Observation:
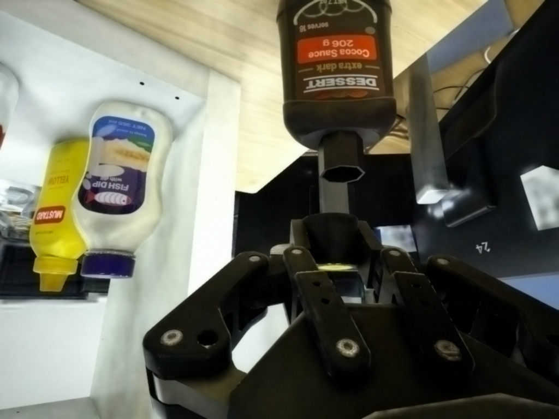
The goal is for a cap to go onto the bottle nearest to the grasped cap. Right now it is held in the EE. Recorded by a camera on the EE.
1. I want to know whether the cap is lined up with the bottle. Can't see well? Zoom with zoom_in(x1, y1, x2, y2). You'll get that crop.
zoom_in(250, 130, 400, 280)
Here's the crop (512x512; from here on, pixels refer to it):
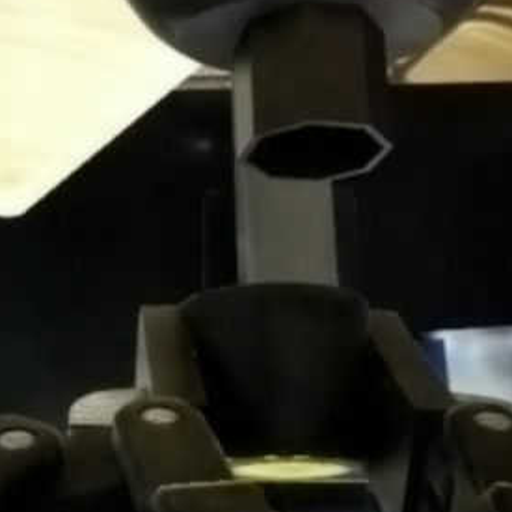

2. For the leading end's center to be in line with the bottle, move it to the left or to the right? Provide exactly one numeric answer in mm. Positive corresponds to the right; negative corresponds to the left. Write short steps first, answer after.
Leading end at (270, 310), bottle at (314, 153)
Gap along the axis ≈ 27.3 mm
Pushed straight on, it lands at (264, 160)
Its miss has a component of 50.0 px to the left
Scale that way ≈ 5.85 px/mm
Offset = 50.0 / 5.85 = 8.5 mm
Final answer: 8.5

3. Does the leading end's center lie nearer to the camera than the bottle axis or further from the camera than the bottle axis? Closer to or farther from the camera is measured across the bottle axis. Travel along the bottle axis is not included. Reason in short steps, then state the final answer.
Leading end at (270, 310), bottle at (314, 153)
Gap along the axis ≈ 27.3 mm
Pushed straight on, it lands at (264, 160)
Its miss has a component of 3.4 px further from the camera
Scale that way ≈ 2.35 px/mm
Offset = 3.4 / 2.35 = 1.4 mm
Final answer: Further

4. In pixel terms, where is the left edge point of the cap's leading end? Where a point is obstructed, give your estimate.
(175, 314)

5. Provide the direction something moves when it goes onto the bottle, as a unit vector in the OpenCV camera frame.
[0.01, -0.95, 0.31]

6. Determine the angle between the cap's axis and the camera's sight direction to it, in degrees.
74°

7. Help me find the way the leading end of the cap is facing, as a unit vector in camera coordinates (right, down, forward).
[0.01, -0.95, 0.31]

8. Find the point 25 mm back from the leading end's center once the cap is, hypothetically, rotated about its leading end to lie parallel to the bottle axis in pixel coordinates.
(276, 460)

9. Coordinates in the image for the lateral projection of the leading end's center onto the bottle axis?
(323, 305)
